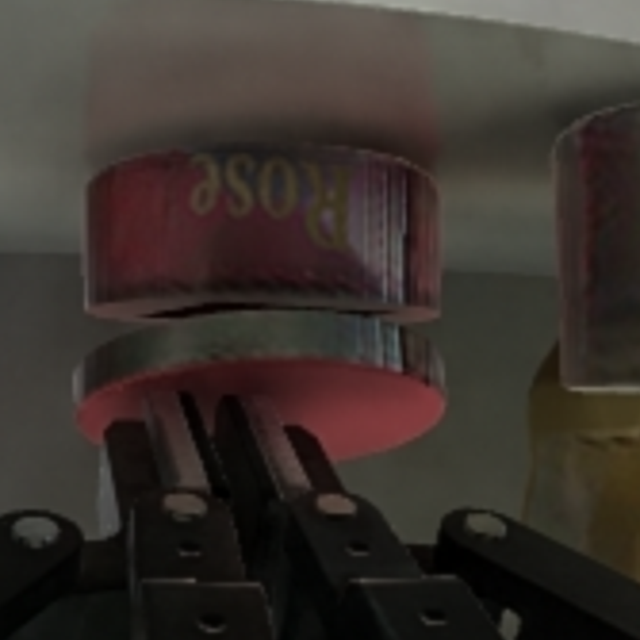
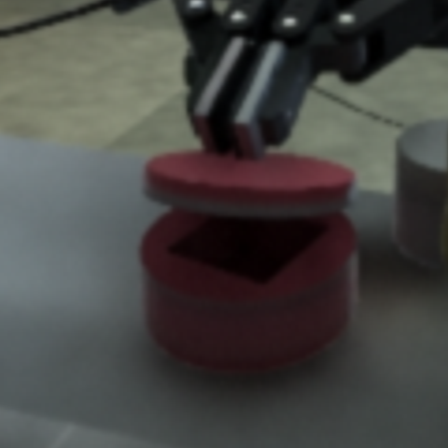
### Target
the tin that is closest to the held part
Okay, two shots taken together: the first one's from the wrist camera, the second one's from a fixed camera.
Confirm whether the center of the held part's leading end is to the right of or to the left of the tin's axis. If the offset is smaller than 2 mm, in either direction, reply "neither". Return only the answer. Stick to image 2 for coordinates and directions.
neither
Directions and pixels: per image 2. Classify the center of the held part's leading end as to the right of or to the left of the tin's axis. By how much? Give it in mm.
0.6 mm right
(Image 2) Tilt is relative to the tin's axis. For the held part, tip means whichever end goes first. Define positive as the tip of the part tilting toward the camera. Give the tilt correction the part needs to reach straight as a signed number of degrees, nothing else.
-17
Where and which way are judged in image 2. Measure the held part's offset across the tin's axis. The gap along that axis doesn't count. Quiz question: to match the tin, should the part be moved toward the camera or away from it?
Toward it
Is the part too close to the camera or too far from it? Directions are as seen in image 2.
Too far
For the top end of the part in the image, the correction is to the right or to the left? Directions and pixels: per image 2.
left
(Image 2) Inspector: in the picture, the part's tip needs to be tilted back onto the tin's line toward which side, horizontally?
Right
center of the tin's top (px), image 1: [262, 315]
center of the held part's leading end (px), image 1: [259, 380]
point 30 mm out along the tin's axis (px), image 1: [259, 479]
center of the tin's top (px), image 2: [250, 238]
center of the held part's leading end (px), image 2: [250, 193]
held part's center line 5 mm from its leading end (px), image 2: [252, 177]
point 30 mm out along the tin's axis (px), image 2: [247, 149]
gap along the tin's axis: 12.1 mm
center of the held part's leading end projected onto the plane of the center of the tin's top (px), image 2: [251, 227]
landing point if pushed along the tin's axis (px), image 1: [259, 311]
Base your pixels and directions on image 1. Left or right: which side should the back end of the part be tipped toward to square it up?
Left
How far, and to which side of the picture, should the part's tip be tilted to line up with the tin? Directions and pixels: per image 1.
3° to the right
